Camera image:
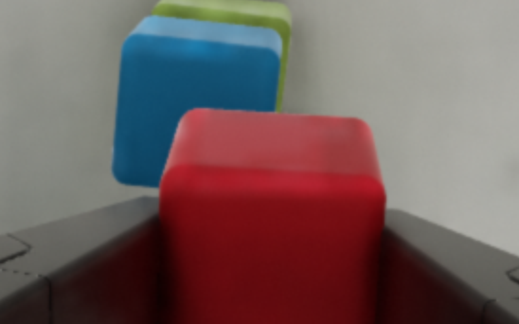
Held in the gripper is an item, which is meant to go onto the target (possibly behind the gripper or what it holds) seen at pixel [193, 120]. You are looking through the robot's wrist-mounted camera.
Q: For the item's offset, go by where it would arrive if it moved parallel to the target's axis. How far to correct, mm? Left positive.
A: 13 mm
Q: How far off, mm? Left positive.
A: -13 mm
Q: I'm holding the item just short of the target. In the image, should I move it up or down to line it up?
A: up
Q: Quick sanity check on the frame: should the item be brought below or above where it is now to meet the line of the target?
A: Above
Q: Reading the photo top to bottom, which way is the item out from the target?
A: Toward the bottom
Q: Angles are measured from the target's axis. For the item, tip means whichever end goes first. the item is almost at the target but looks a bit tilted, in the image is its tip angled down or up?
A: its tip is angled up.
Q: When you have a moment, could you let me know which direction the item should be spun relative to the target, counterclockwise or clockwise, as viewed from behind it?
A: Clockwise
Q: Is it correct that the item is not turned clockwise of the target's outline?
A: Yes
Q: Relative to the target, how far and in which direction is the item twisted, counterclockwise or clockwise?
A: It's twisted 3° counterclockwise.
